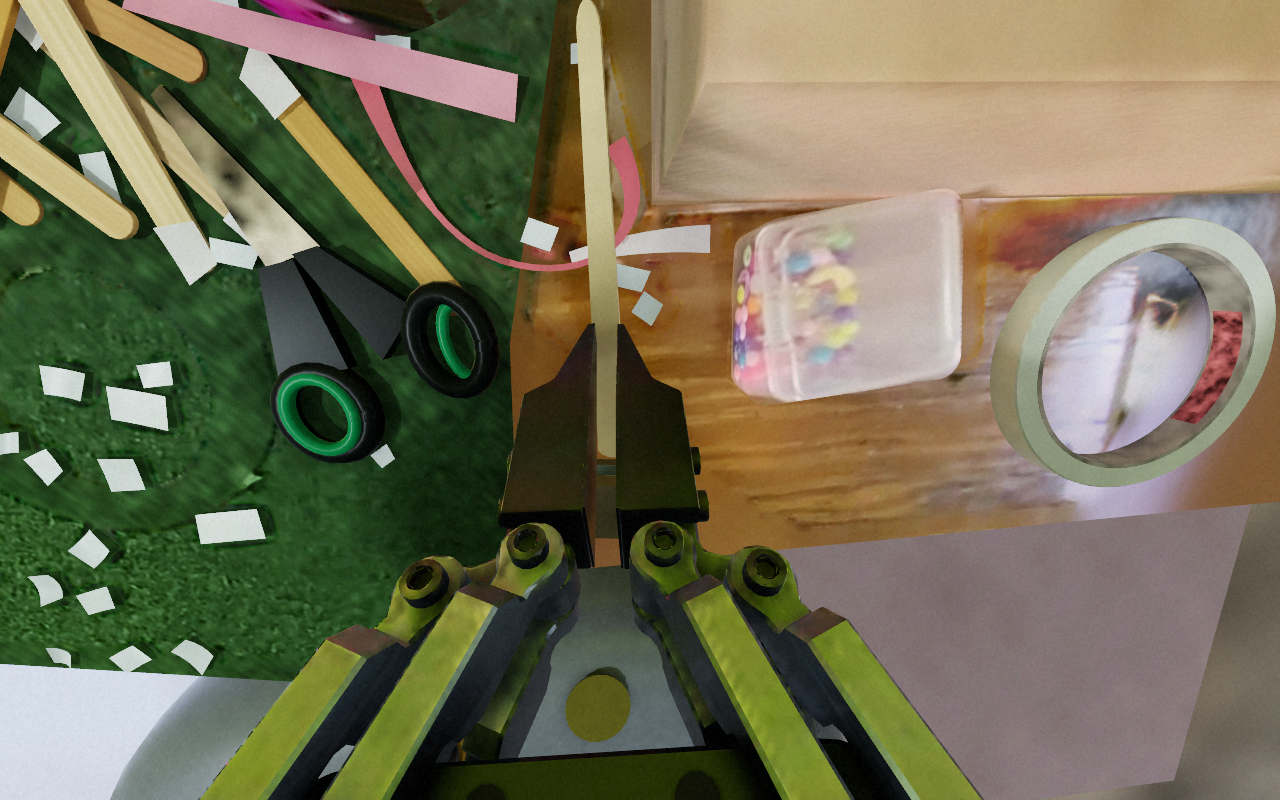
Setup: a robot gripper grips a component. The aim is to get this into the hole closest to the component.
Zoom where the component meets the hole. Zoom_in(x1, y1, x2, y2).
zoom_in(560, 390, 680, 510)
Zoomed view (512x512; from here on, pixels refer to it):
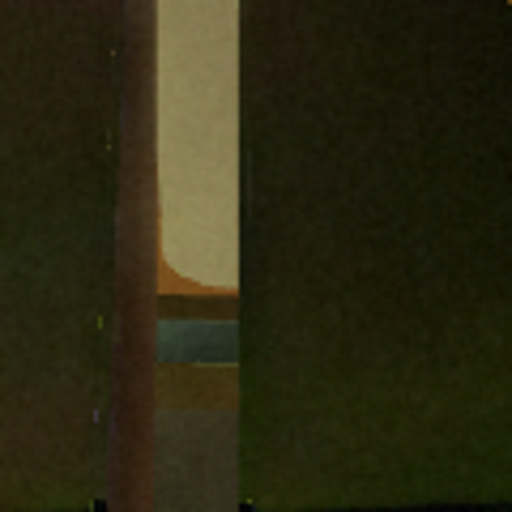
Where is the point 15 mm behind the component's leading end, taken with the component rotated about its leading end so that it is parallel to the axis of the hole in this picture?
[220, 148]
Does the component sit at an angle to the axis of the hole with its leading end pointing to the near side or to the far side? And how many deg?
near side, 5 degrees
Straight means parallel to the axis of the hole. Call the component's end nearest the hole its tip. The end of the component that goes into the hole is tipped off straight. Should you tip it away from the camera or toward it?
away
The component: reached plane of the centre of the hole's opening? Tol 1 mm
no
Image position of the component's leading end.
[228, 281]
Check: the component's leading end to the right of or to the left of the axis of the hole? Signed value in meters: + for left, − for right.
-0.005
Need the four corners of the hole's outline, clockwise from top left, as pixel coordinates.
[99, 319], [250, 323], [247, 363], [94, 359]
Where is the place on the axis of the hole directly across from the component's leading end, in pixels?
[170, 315]
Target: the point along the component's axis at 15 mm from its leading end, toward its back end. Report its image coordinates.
[219, 134]
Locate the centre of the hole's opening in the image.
[172, 341]
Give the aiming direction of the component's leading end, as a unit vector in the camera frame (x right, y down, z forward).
[0.00, 0.78, 0.63]
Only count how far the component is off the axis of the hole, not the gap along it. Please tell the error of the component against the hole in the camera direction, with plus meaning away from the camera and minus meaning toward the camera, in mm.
+3 mm
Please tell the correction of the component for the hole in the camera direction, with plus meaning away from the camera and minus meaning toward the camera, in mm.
-3 mm
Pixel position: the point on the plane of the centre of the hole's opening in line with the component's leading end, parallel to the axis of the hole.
[229, 307]
